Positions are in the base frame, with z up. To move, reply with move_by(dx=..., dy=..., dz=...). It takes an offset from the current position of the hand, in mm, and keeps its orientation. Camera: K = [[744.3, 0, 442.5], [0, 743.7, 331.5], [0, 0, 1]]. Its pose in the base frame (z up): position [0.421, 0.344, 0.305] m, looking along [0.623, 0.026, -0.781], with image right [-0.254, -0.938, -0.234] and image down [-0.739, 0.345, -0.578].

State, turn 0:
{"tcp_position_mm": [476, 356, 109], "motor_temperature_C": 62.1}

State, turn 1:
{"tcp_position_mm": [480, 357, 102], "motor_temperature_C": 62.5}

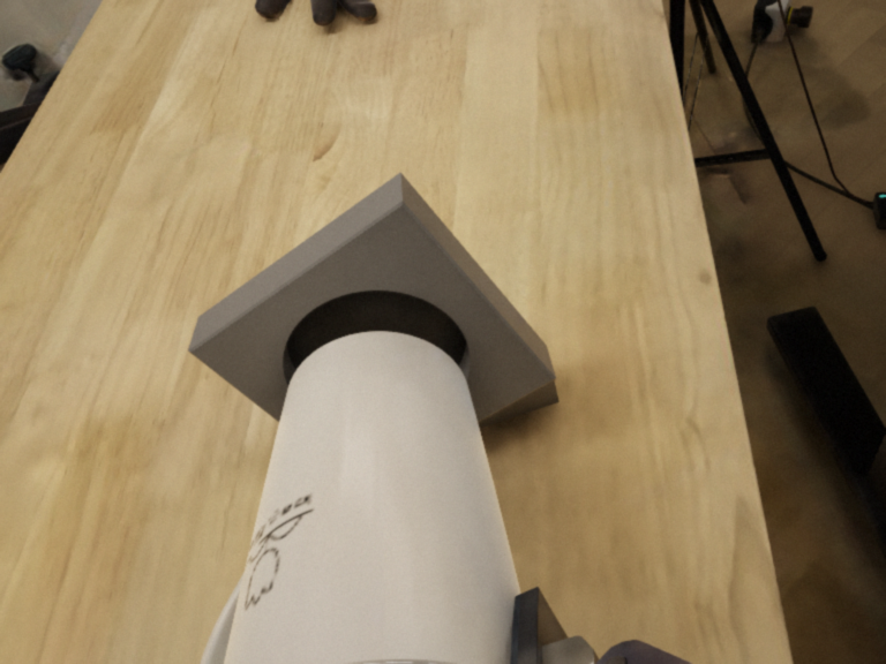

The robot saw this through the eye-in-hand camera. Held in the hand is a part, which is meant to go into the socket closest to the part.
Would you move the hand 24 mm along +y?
move_by(dx=0, dy=24, dz=0)

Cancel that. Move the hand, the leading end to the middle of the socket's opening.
move_by(dx=10, dy=-3, dz=5)
